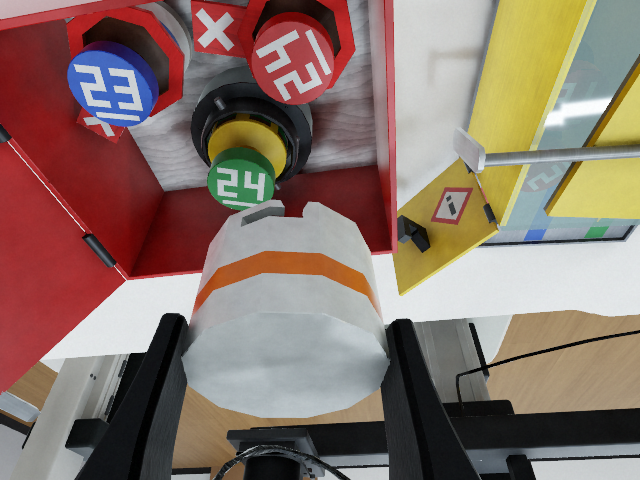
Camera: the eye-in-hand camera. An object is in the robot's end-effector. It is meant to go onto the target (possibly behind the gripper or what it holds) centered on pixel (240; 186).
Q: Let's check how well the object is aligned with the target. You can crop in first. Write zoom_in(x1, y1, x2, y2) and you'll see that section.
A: zoom_in(60, 90, 450, 480)
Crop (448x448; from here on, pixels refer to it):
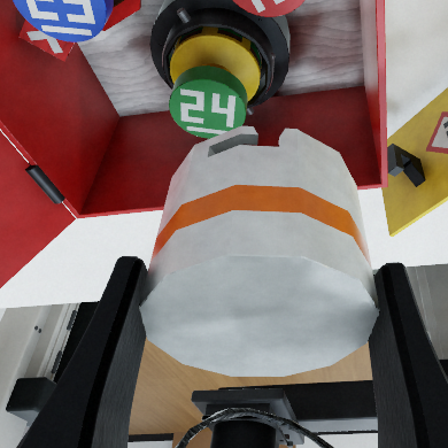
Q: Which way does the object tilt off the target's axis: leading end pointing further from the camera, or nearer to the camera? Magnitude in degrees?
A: 5.3° further
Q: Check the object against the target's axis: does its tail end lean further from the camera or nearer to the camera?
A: nearer
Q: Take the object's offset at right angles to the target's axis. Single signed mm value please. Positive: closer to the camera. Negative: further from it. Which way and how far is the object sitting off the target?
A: 9.1
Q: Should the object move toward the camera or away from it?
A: away
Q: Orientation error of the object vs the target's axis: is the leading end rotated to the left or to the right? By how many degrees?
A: 0.8° left
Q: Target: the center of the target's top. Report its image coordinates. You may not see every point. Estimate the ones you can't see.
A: (207, 111)
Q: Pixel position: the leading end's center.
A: (264, 198)
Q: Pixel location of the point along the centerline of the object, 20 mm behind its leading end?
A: (263, 243)
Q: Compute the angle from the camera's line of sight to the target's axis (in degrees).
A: 40.8
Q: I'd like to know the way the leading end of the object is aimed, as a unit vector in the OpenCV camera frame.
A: [-0.03, -0.67, 0.74]
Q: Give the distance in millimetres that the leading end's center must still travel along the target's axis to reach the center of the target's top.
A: 51.8 mm
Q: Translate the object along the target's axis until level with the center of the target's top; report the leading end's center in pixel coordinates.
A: (270, 104)
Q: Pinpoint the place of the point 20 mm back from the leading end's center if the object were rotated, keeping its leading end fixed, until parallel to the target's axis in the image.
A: (261, 247)
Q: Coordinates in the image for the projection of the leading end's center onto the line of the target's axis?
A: (188, 205)
